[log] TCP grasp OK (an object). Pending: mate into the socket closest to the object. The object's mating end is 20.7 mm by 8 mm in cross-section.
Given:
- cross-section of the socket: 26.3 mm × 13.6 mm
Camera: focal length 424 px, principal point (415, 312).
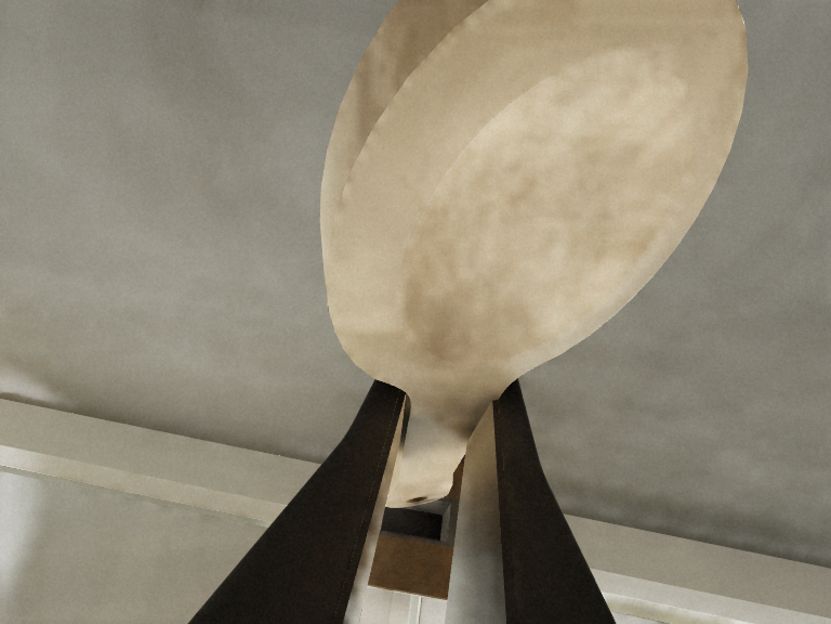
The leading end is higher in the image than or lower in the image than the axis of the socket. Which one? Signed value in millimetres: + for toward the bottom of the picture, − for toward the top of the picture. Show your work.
Leading end at (412, 493), socket at (415, 515)
Gap along the axis ≈ 21.6 mm
Pushed straight in, it lands at (410, 504)
Its miss has a component of 11.4 px toward the top of the picture
Scale that way ≈ 2.84 px/mm
Offset = 11.4 / 2.84 = 4.0 mm
Answer: -4.0
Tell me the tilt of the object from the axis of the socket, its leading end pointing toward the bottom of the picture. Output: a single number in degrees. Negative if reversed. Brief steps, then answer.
Leading end at (412, 493)
50 mm back along its center line: (426, 452)
If it were straight, that would be at (422, 452)
The difference has a component of 0.3 px toward the top of the picture
At about 4.12 px/mm, that's 0.3 / 4.12 = 0.1 mm
Its tail end leans asin(0.1 / 50) = 0° that way
Answer: 0
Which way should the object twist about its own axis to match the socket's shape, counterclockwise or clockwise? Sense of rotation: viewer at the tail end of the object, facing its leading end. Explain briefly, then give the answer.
Across its leading end, its midline runs from (397, 495) to (428, 490)
Matched to the socket, that would run from (397, 490) to (428, 495)
So it's rolled about 19° counterclockwise
Answer: Clockwise
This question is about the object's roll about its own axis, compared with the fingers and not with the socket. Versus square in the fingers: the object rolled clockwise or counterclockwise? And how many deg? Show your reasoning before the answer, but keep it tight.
Across its leading end, its midline runs from (397, 495) to (428, 490)
Square in the fingers, that would run from (397, 490) to (428, 496)
So it's rolled about 20° counterclockwise
Answer: 20 degrees counterclockwise
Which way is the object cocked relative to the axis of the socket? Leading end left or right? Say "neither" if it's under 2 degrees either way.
neither
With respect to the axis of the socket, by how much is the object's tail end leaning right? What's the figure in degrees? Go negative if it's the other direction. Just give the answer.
1
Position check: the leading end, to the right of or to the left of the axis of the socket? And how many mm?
1.9 mm left
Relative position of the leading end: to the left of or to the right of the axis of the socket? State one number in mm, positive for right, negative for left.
-1.9
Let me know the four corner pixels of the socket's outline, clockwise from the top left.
(384, 491), (451, 502), (447, 541), (377, 529)
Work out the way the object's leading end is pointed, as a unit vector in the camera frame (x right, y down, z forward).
[-0.07, 0.56, 0.83]
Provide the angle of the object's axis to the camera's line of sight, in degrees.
11
